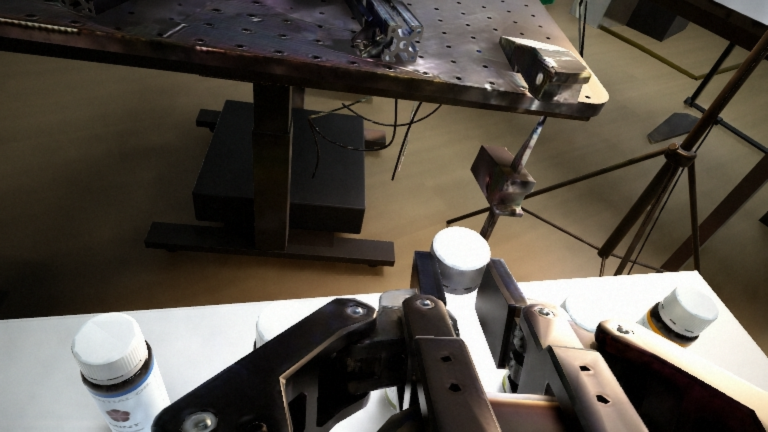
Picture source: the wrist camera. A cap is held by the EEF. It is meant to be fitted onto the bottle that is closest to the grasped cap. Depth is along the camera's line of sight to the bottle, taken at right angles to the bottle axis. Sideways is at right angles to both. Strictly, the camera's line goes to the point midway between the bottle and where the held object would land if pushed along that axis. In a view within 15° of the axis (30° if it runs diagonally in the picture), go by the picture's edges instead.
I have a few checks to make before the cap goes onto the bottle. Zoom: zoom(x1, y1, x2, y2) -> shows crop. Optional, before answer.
zoom(360, 230, 490, 360)
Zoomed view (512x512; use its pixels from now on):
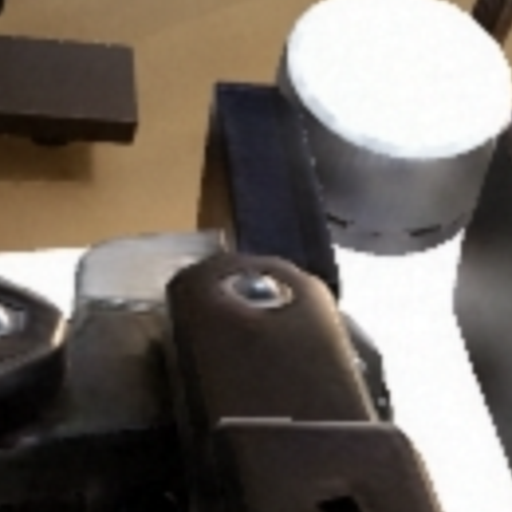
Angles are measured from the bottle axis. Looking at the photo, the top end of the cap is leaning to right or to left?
left
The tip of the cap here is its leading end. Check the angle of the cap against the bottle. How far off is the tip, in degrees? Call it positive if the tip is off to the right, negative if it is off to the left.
+4.2°
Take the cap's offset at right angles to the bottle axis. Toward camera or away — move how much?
2.2 mm away from the camera.
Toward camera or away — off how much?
2.2 mm toward the camera.
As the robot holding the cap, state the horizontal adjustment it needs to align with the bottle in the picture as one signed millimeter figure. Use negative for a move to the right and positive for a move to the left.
-3.0 mm
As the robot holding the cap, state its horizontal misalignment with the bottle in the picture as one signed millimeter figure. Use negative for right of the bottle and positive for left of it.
+3.0 mm
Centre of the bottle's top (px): x=312, y=361
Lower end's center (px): x=370, y=164
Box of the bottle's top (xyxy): [241, 298, 384, 429]
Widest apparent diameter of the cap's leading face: 230 px
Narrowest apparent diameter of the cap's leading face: 173 px
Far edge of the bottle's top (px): x=337, y=307
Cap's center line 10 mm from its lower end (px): x=391, y=95
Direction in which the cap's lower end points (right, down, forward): [-0.09, 0.70, 0.71]
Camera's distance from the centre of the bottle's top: 20.5 cm
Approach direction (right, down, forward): [-0.17, 0.70, 0.69]
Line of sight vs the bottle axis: 36.3°
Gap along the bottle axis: 34.8 mm
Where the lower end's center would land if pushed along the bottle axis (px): x=280, y=364
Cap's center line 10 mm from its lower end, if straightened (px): x=400, y=95
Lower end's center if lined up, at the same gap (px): x=406, y=162
